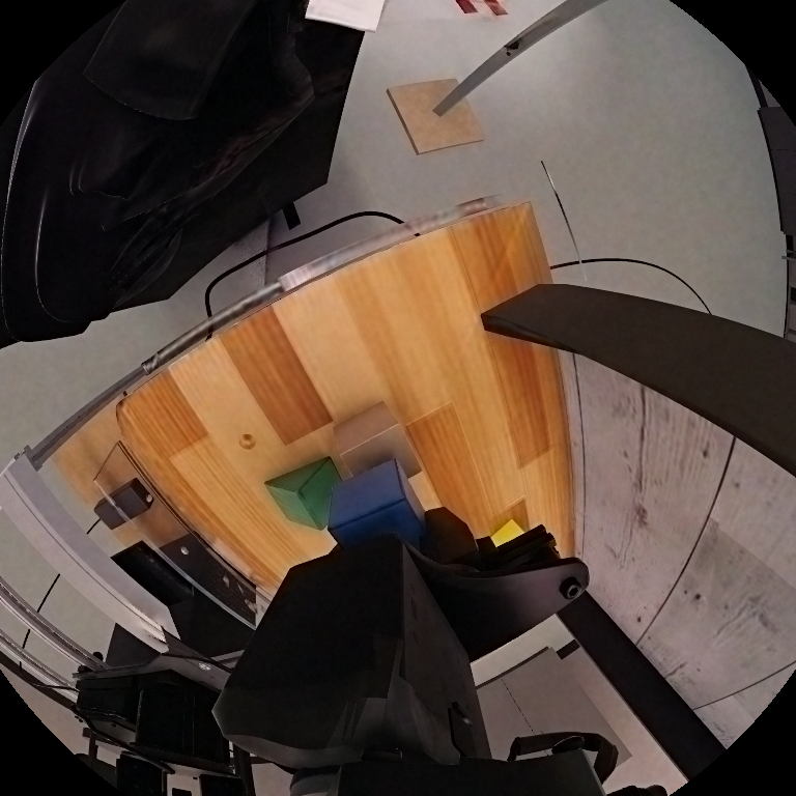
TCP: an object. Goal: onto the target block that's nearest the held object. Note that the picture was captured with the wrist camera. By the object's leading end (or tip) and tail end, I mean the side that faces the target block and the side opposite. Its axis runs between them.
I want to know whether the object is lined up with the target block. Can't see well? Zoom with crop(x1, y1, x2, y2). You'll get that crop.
crop(300, 390, 540, 630)
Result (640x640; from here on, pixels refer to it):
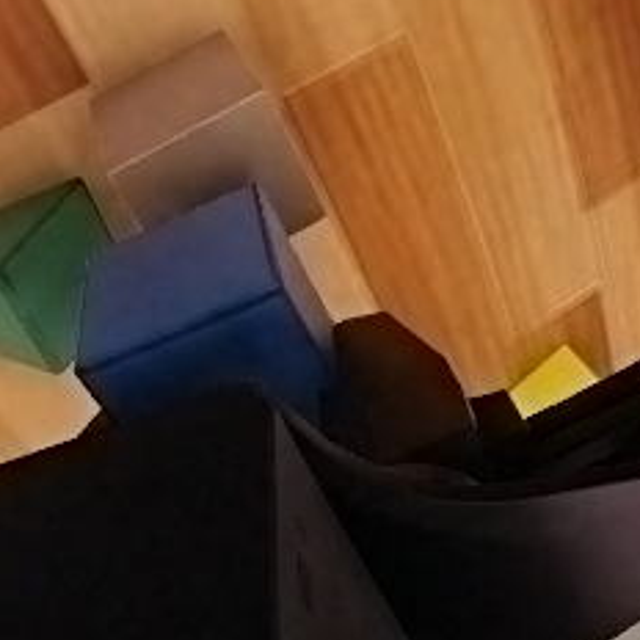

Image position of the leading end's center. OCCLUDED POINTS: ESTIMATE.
(254, 356)

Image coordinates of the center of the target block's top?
(223, 198)

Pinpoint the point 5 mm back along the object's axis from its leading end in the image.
(257, 375)

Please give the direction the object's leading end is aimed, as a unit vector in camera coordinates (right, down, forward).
[-0.11, -0.29, 0.95]

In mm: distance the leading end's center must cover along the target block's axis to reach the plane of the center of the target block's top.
18 mm

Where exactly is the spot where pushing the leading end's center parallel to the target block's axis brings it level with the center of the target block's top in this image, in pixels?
(226, 291)

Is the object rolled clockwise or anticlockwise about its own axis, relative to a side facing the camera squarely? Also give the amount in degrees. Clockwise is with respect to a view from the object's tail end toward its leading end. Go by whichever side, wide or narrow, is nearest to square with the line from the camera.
anticlockwise, 18 degrees

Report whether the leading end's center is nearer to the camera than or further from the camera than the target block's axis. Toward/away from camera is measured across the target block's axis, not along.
further

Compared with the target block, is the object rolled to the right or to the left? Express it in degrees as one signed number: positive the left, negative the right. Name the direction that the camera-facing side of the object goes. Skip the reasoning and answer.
0

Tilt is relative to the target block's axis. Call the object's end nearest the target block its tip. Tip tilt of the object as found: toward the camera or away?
As found, the tip is tilted 7° away from the camera.

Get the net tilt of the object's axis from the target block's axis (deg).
11 degrees
